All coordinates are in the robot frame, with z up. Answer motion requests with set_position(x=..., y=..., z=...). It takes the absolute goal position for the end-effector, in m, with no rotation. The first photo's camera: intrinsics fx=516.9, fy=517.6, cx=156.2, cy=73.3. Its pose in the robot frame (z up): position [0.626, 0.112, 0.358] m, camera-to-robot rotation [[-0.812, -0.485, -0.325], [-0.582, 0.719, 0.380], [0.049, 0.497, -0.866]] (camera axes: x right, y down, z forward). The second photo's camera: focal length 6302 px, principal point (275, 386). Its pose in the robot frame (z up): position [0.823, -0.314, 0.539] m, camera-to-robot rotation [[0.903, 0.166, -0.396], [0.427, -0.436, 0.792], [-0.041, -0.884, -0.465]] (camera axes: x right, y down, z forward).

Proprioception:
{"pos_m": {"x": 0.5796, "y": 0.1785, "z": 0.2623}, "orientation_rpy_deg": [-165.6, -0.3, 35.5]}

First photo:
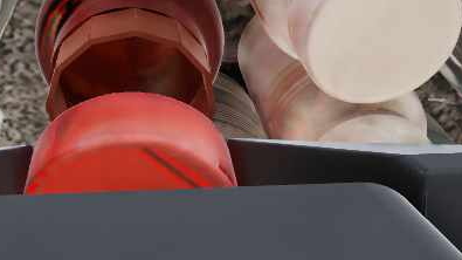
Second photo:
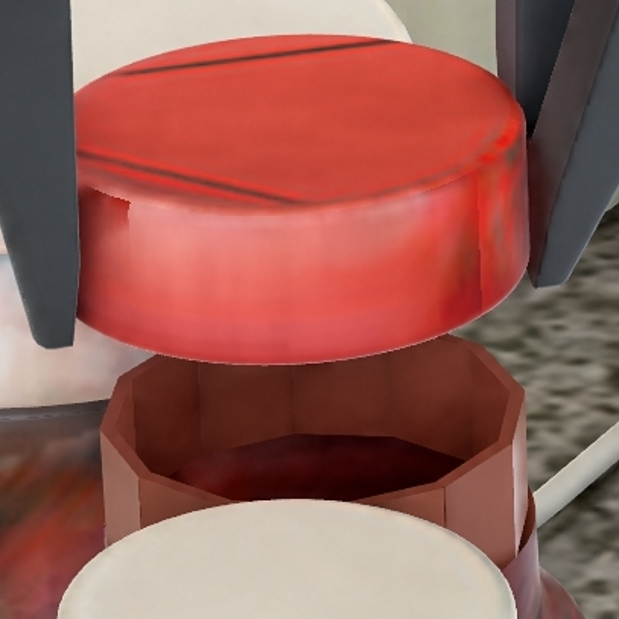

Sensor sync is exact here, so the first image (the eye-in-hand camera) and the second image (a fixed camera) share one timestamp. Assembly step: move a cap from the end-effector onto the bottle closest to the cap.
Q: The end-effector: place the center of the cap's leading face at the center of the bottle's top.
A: set_position(x=0.5860, y=0.1690, z=0.2530)
